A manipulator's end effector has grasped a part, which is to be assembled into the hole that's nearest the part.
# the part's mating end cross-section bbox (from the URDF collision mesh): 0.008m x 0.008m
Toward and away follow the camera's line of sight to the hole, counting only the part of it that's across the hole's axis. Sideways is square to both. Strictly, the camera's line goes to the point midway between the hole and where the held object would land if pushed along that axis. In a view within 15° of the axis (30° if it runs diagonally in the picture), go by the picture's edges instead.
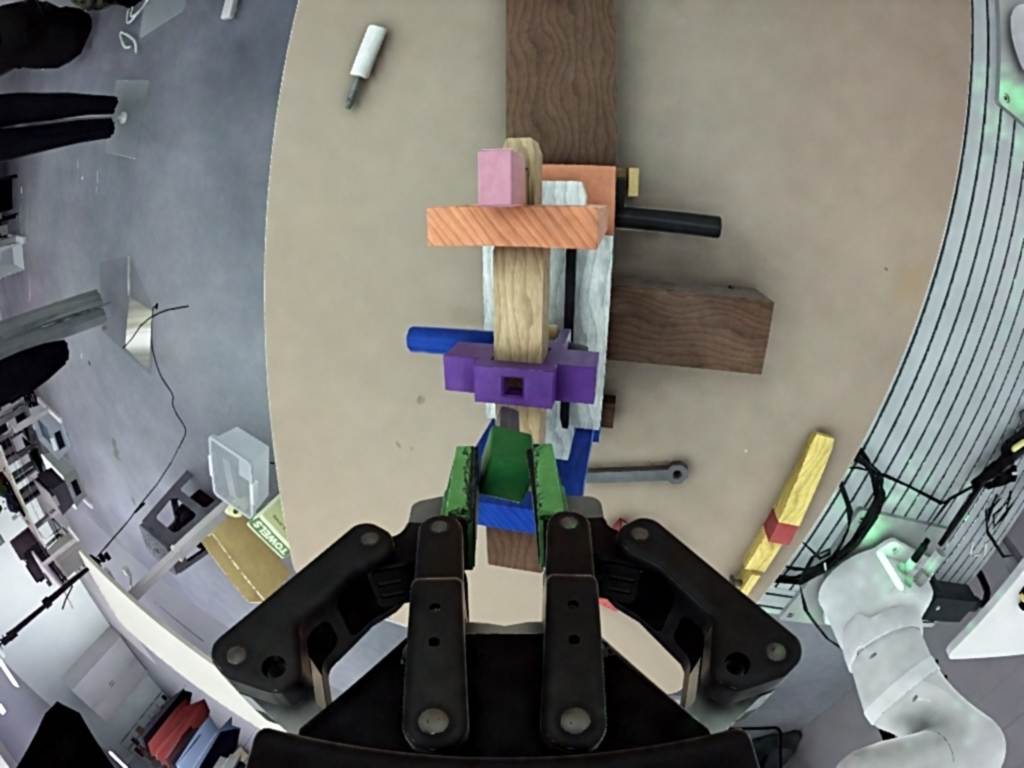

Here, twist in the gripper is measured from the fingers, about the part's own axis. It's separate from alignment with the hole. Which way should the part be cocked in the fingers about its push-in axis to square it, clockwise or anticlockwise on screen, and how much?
anticlockwise, 16°
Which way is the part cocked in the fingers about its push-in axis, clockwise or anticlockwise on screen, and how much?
clockwise, 16°
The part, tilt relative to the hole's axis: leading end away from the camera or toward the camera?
Away
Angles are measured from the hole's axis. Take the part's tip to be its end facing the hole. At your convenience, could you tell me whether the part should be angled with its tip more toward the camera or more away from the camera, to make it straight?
Toward
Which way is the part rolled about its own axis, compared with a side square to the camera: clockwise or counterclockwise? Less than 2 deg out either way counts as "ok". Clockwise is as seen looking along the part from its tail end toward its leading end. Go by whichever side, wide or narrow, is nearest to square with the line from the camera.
Clockwise
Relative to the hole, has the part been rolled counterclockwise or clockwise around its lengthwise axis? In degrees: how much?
17 deg clockwise
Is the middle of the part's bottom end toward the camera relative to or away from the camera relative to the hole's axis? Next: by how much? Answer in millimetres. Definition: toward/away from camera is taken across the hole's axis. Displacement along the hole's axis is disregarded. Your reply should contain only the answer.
6.9 mm away
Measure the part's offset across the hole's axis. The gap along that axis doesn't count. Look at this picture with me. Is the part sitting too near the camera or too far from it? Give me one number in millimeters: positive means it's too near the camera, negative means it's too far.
-6.9 mm
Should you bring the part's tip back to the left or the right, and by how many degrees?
The right, 12°
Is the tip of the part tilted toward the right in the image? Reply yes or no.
no
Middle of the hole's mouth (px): [512, 387]
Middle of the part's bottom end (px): [507, 412]
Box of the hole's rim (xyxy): [502, 376, 522, 397]
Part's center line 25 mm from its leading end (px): [507, 441]
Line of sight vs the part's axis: 27 deg
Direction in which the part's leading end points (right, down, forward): [-0.01, -0.40, 0.92]
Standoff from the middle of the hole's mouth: 9.4 mm
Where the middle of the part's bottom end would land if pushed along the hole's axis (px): [512, 402]
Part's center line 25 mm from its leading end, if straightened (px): [491, 441]
